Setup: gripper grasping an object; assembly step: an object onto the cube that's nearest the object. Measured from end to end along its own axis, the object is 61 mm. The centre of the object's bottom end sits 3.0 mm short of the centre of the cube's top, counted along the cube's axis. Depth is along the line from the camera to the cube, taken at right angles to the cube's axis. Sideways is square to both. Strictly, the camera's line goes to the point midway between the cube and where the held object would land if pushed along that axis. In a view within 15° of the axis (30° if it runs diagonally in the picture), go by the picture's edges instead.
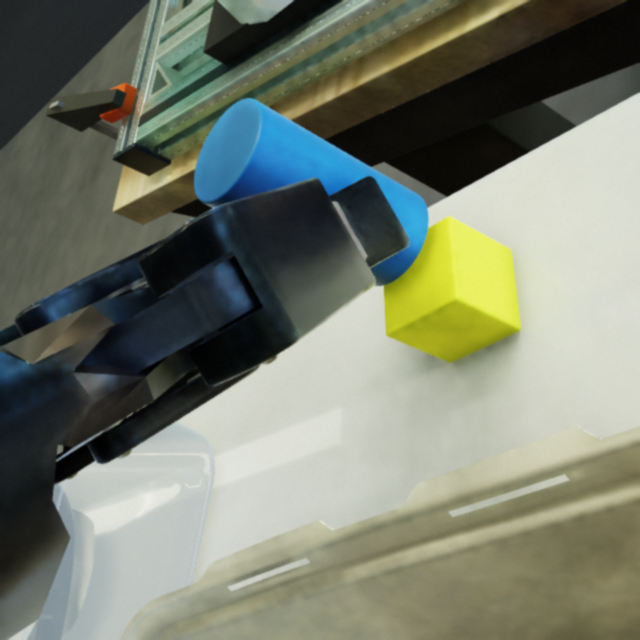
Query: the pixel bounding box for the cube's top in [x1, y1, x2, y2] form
[380, 213, 456, 336]

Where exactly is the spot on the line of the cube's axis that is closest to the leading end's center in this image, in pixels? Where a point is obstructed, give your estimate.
[409, 272]

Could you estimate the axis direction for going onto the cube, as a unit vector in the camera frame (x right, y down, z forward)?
[0.76, 0.32, 0.57]

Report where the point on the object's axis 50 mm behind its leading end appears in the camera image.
[259, 167]

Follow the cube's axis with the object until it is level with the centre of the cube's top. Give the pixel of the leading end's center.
[399, 243]

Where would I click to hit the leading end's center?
[392, 239]

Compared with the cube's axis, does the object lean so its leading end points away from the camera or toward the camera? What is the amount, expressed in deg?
Toward, 1°

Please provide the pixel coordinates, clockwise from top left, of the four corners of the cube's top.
[380, 254], [449, 213], [456, 298], [383, 336]

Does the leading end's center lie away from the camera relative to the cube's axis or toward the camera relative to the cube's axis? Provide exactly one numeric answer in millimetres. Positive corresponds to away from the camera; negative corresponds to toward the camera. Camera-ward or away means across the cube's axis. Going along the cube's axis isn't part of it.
13.9

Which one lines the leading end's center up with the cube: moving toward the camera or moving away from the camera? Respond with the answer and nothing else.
Toward

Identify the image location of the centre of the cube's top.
[416, 275]

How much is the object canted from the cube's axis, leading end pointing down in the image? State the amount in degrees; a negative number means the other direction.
1

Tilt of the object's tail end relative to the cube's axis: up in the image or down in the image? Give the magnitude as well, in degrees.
Up, 1°
